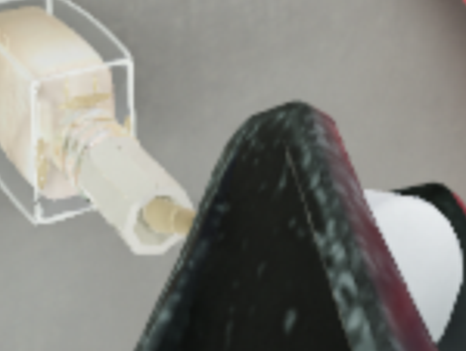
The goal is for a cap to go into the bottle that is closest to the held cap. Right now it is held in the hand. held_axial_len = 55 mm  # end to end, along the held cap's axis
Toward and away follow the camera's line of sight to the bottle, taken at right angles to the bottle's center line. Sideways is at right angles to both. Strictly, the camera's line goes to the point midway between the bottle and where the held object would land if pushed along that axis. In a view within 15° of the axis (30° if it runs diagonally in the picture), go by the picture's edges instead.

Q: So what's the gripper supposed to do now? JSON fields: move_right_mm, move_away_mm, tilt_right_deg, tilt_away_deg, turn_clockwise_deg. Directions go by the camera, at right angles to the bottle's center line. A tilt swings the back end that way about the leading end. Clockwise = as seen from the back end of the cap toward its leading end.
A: {"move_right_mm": 0.3, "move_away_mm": 5.9, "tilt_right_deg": -14, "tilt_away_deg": 17, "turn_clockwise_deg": 0}
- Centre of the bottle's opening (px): [159, 220]
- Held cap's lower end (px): [148, 212]
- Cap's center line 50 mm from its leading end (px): [373, 270]
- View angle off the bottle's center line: 41°
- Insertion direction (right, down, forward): [-0.51, -0.26, 0.82]
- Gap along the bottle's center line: 4.1 mm
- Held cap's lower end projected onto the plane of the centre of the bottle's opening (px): [135, 198]
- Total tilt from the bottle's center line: 22°
